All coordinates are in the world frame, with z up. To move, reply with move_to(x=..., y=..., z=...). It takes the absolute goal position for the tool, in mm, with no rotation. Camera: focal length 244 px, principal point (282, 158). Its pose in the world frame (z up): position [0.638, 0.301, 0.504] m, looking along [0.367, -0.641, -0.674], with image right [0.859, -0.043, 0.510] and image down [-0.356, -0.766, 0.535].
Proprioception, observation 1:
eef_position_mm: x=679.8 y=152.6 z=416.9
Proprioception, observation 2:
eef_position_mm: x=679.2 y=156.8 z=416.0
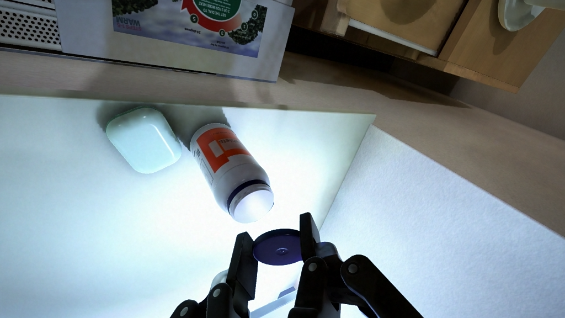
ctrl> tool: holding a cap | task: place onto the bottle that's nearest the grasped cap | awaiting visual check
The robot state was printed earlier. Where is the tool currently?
x=679.2 y=156.8 z=416.0
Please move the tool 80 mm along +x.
move_to(x=759.2, y=156.8, z=416.0)
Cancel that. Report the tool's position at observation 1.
x=679.8 y=152.6 z=416.9
